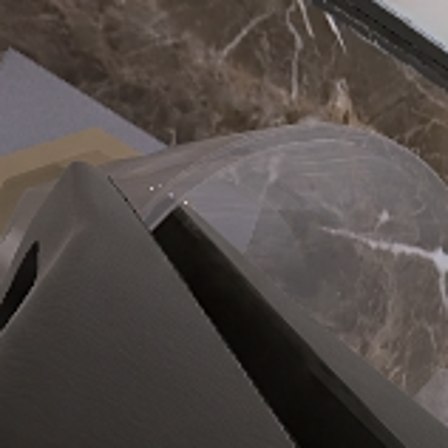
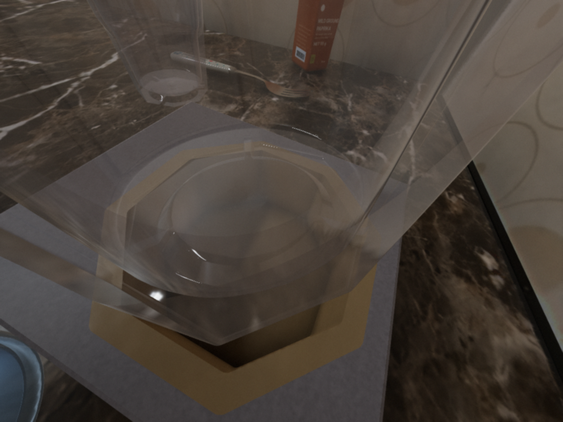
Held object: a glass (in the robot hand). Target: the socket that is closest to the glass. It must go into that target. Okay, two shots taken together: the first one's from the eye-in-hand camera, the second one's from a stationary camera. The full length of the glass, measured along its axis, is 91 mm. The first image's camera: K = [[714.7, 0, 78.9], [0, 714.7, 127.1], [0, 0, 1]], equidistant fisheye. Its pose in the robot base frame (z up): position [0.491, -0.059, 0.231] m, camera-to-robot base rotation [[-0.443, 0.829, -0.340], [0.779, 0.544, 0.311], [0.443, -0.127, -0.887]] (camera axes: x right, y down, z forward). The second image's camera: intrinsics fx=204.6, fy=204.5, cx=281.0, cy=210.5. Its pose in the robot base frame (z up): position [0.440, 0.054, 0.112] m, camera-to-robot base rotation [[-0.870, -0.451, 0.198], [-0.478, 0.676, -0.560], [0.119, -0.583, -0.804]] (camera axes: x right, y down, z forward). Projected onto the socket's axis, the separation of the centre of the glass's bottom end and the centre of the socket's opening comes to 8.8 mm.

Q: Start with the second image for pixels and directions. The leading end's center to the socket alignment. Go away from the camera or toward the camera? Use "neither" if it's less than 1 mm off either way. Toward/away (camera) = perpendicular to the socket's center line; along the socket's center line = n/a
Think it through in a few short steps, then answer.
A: The second image: leading end at (248, 205), socket at (249, 223)
The first image: leading end at (102, 286), socket at (88, 282)
Let g be the gap along the axis, d the offset away from the second image's camera, and s the offset to the right in the second image
s ≈ -0.4 mm
In the second image it looks 5.0 mm out along the axis: 0.53 g + 0.85 d + 0.01 s = 5.0
In the first image it looks 3.8 mm out along the axis: 0.46 g - 0.86 d - 0.22 s = 3.8
Solving: g = 8.8 mm, d = 0.4 mm
=> neither
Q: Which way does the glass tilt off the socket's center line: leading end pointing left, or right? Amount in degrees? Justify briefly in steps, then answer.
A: Leading end at (248, 205)
30 mm back along its center line: (225, 84)
If it were straight, that would be at (246, 94)
The difference has a component of 21.6 px left
At about 6.1 px/mm, that's 21.6 / 6.1 = 3.5 mm
Its rear end leans asin(3.5 / 30) = 7° that way, so its leading end points right
=> 7° right
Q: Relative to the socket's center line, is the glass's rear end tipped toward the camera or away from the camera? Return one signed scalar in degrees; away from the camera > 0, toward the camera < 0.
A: 8
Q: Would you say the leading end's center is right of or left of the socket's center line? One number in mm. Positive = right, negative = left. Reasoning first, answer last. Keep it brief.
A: Leading end at (248, 205), socket at (249, 223)
Gap along the axis ≈ 8.8 mm
Pushed straight in, it lands at (248, 222)
Its miss has a component of 1.4 px left
Scale that way ≈ 3.22 px/mm
Offset = 1.4 / 3.22 = 0.4 mm
=> -0.4
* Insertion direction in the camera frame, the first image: [-0.44, 0.13, 0.89]
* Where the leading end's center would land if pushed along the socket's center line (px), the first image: (87, 284)
